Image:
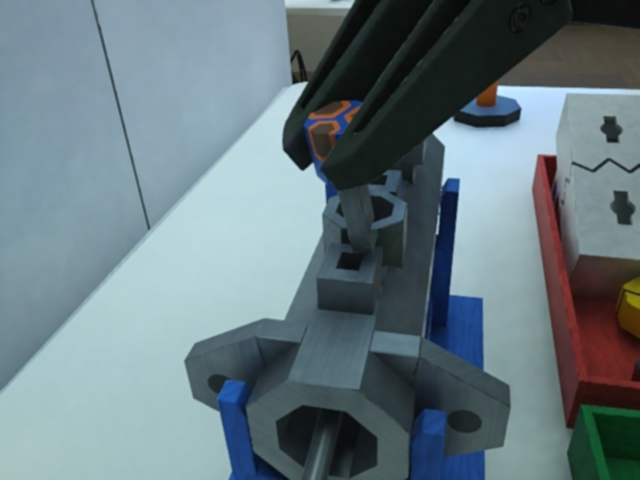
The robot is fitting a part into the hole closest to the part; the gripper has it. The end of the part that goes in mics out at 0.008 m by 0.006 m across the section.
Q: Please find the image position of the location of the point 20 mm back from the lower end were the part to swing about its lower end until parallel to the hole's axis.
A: [365, 182]
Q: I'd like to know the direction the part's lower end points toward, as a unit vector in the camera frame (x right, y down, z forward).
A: [0.22, 0.75, 0.62]
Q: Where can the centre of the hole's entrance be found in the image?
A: [350, 261]
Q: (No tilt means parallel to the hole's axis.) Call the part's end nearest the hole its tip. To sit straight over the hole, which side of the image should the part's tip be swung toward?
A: Left
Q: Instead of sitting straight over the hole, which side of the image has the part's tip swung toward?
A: Right
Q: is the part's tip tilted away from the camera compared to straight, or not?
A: yes
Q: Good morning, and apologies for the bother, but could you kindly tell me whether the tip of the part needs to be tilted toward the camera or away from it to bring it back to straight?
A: Toward
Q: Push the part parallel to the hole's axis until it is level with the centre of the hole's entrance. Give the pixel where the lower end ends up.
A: [365, 248]
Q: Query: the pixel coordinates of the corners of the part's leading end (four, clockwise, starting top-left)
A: [358, 234], [378, 235], [372, 253], [352, 252]
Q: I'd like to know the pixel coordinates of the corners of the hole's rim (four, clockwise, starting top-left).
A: [341, 251], [364, 253], [359, 271], [335, 268]
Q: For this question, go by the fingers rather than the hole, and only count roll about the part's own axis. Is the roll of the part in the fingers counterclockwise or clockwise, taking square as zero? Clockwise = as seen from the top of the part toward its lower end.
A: Counterclockwise
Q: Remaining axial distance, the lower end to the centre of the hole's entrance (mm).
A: 1.7 mm
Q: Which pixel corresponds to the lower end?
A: [365, 244]
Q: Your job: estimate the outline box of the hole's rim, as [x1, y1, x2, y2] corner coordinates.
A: [335, 251, 364, 271]
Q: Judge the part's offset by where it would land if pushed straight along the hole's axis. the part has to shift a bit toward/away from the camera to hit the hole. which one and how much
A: toward, 6.3 mm
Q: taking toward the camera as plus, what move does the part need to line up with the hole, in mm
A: +6.3 mm
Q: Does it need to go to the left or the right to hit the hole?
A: left
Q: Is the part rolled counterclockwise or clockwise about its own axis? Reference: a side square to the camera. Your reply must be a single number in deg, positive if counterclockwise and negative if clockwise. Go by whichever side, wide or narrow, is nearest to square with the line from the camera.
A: -22
